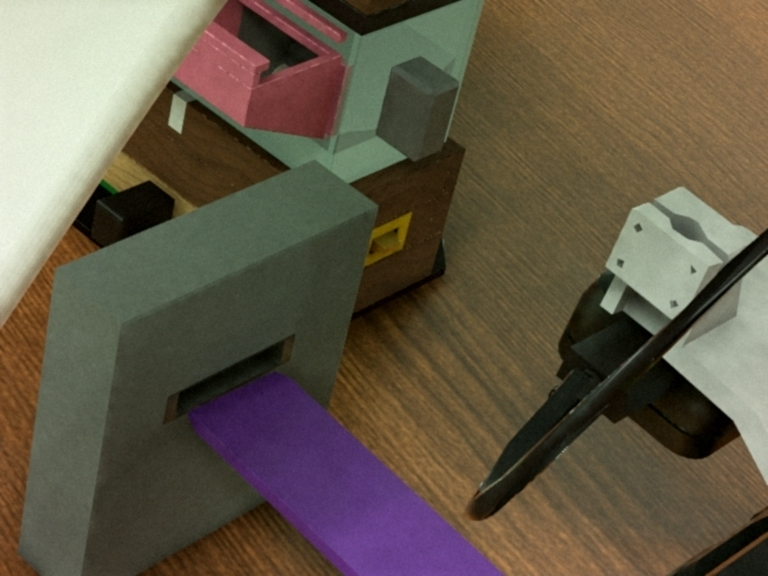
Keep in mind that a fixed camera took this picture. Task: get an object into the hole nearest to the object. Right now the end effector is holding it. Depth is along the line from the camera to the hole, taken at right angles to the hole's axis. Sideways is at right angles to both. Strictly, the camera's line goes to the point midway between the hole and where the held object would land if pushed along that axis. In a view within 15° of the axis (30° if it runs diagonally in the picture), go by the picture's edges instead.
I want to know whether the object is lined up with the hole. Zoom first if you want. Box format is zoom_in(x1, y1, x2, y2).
zoom_in(110, 136, 550, 576)
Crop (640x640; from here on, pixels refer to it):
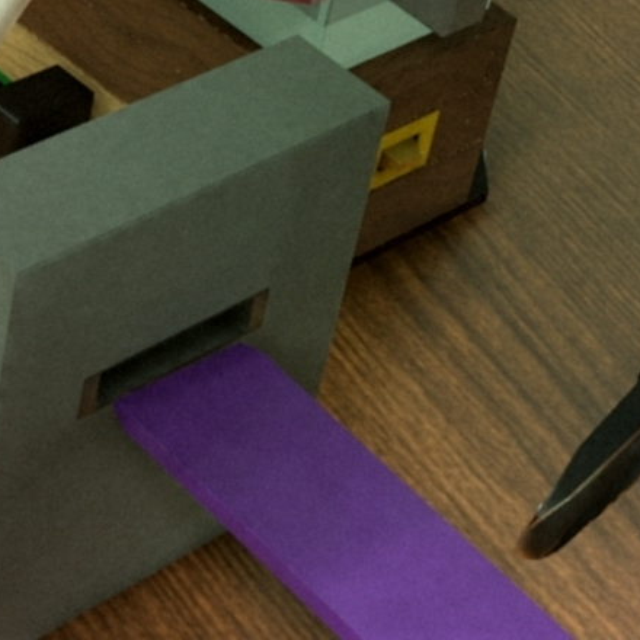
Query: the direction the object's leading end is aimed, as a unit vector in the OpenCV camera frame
[-0.69, -0.60, 0.40]
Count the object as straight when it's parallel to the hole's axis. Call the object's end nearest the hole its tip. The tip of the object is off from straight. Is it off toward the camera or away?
toward
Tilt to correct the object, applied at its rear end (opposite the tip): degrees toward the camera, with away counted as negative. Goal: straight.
4°
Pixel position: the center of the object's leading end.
(177, 373)
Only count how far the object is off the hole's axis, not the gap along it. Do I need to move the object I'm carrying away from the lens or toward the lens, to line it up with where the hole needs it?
I need to move it toward the lens.
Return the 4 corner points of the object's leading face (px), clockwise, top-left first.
(113, 398), (241, 339), (238, 348), (109, 408)
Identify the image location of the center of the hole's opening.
(175, 352)
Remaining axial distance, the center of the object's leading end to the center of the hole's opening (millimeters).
2 mm
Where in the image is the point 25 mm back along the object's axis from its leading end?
(270, 461)
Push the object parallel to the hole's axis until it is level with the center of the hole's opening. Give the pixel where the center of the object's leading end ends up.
(170, 368)
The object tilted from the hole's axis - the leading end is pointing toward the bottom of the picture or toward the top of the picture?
up
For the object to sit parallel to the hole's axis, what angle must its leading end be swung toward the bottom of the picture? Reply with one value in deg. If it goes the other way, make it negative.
+3
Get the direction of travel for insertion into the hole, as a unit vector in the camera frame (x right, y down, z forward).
[-0.71, -0.53, 0.45]
